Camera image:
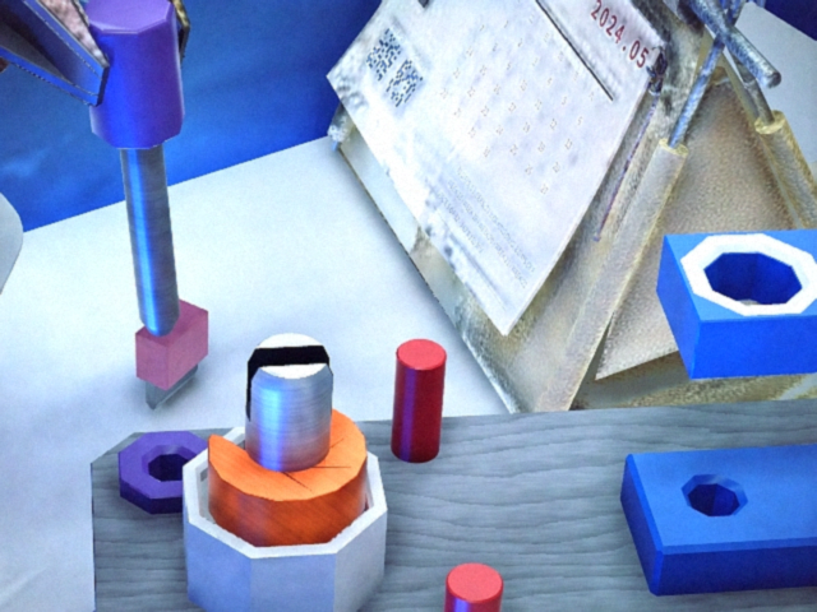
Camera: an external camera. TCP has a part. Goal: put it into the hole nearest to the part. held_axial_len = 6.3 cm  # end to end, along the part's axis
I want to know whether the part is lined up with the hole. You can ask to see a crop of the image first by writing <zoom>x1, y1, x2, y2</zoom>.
<zoom>0, 110, 430, 540</zoom>
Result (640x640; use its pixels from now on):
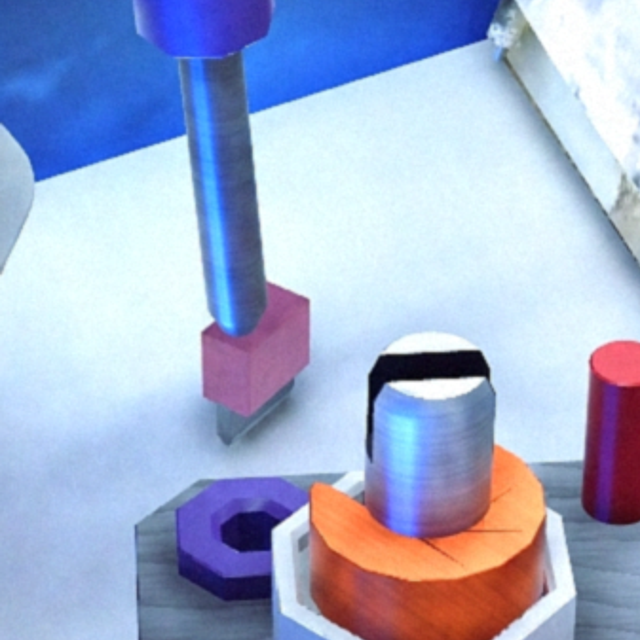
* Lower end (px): (239, 327)
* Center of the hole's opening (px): (252, 524)
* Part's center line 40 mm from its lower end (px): (208, 37)
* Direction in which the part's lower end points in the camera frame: [0.02, 0.79, 0.61]
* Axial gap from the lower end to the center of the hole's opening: 27.9 mm
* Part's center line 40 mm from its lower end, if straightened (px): (233, 32)
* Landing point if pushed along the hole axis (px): (244, 511)
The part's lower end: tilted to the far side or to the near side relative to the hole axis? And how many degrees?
Far side, 1°
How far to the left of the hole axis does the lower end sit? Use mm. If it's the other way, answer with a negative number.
0.9
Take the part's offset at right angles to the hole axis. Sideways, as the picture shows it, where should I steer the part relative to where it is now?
Further right
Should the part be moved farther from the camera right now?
No
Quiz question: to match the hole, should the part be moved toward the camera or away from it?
Toward it
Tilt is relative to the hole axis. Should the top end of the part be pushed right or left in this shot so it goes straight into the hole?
Right.
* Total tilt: 4°
